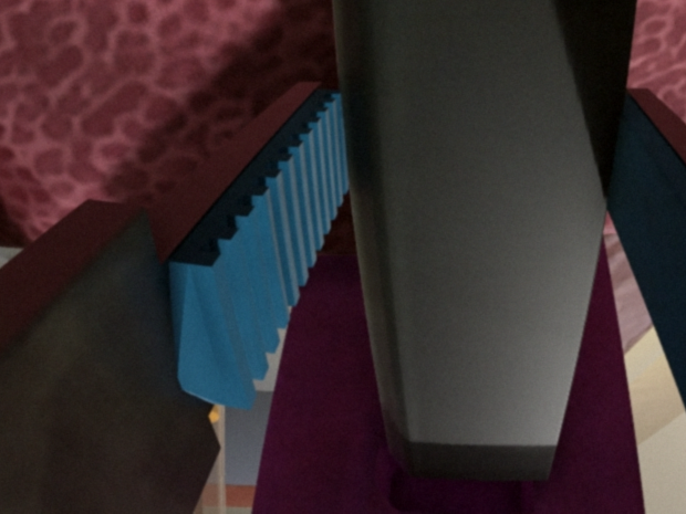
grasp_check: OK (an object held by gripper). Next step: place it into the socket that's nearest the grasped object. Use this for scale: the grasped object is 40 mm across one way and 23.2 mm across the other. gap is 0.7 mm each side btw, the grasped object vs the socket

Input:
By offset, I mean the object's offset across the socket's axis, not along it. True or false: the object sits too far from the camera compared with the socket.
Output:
True

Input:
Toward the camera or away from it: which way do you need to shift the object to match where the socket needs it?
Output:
Toward

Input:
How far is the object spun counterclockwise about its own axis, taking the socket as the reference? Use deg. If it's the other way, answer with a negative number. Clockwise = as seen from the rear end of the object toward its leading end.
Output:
-1

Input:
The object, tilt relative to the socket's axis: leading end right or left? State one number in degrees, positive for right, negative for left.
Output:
0

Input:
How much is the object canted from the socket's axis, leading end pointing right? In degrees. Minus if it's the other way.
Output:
0

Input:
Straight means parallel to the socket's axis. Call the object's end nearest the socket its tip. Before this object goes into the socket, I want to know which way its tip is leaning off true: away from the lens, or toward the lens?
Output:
Toward the lens

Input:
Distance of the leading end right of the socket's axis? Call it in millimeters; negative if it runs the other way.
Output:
3.7

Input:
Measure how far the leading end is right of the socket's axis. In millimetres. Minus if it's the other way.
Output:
3.7
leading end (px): (468, 443)
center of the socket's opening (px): (453, 470)
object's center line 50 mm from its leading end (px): (470, 319)

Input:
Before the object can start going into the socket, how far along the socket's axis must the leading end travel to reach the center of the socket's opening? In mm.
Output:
Hard to tell from nearly end-on: probably 5 to 23 mm. A side view would settle it.
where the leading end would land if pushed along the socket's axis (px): (467, 450)
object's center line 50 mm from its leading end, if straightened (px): (470, 366)
